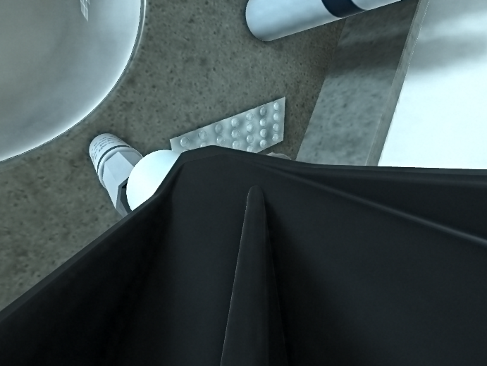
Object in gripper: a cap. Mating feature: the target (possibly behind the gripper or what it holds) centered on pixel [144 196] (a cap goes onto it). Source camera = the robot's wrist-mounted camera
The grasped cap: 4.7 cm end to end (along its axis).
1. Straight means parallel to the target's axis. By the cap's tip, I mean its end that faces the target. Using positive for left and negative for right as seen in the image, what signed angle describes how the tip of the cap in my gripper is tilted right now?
6°
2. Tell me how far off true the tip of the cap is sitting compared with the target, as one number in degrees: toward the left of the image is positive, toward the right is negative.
6°
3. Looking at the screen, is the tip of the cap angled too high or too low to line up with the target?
Too high
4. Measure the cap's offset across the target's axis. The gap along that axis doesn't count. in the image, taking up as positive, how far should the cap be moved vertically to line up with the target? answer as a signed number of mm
-6.1 mm
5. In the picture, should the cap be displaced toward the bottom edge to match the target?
Yes
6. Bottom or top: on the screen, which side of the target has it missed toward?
top
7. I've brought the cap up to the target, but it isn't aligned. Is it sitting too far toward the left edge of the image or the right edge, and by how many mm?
The right edge, 5.5 mm
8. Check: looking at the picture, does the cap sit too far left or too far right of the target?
Too far right
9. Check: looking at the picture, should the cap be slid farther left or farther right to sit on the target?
Farther left
